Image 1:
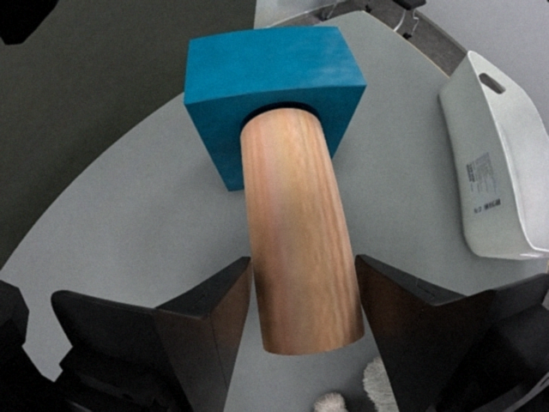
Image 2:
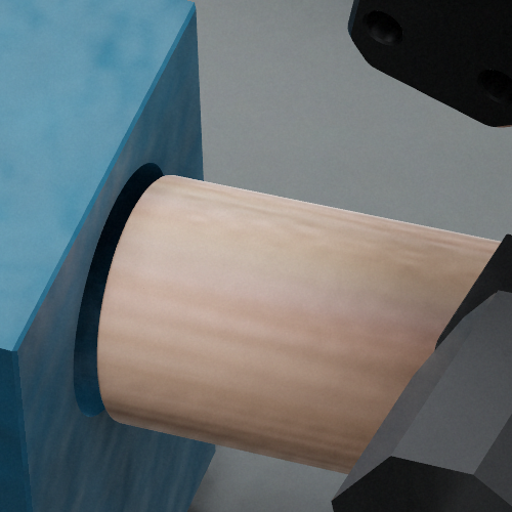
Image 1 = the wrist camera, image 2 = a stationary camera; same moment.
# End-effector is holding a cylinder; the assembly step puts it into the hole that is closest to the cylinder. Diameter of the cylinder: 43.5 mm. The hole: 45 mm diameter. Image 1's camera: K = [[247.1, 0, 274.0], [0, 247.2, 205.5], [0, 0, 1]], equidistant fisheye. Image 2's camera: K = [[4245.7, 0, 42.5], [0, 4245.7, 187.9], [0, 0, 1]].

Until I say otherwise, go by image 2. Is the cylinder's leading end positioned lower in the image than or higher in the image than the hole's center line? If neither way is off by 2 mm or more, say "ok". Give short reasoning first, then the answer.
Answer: Leading end at (145, 298), hole at (121, 289)
Gap along the axis ≈ 4.6 mm
Pushed straight in, it lands at (120, 292)
Its miss has a component of 2.5 px down in the image
Scale that way ≈ 5.82 px/mm
Offset = 2.5 / 5.82 = 0.4 mm
=> ok

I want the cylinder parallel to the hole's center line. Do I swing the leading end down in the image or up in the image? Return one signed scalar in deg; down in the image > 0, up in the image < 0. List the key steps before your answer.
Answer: Leading end at (145, 298)
30 mm back along its center line: (309, 333)
If it were straight, that would be at (311, 341)
The difference has a component of 6.9 px up in the image
At about 5.91 px/mm, that's 6.9 / 5.91 = 1.2 mm
Its tail end leans asin(1.2 / 30) = 2° that way, so its leading end points down in the image
=> -2

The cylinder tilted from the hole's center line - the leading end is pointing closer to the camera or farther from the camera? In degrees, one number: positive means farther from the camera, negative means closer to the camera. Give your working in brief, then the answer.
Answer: If it were straight, the cylinder would be seen about 75° from end-on
It's seen about 71° from end-on
Its tail end leans 75 - 71 = 4° closer to the camera, so its leading end points farther from the camera
=> 4
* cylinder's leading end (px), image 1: (281, 135)
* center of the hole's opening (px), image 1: (280, 127)
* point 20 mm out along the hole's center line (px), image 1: (286, 160)
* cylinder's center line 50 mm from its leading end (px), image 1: (296, 225)
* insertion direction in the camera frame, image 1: [-0.14, -0.95, 0.26]
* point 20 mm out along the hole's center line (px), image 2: (230, 318)
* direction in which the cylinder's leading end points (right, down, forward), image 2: [-0.91, -0.19, 0.36]
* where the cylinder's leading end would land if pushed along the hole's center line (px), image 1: (279, 128)
